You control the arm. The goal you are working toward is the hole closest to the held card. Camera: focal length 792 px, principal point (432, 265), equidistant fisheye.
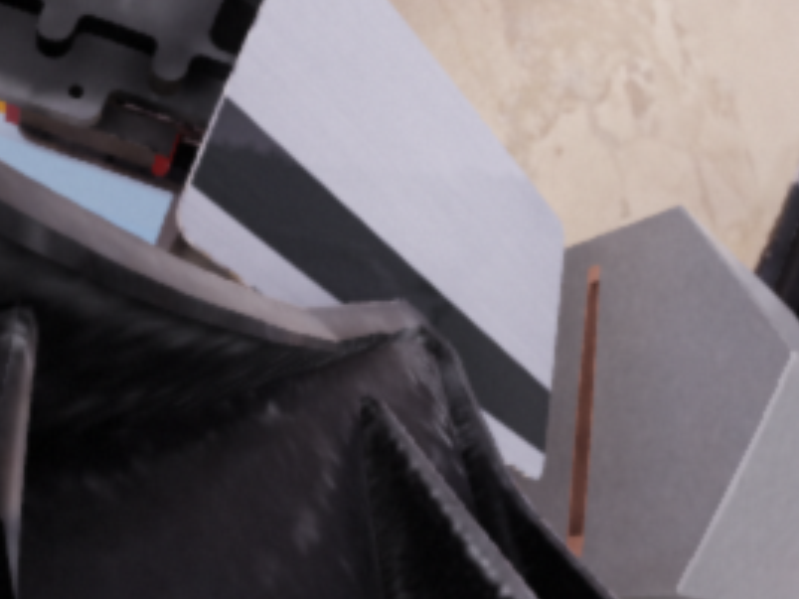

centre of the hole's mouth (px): (585, 401)
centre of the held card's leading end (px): (553, 346)
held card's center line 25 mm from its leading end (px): (492, 284)
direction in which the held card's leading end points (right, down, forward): [0.52, 0.49, 0.69]
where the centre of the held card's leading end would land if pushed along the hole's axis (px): (606, 377)
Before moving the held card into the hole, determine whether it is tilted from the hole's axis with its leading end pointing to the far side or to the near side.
far side
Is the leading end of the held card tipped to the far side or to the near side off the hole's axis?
far side
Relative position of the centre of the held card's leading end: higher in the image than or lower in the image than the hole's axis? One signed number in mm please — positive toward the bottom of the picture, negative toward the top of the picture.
-6.4
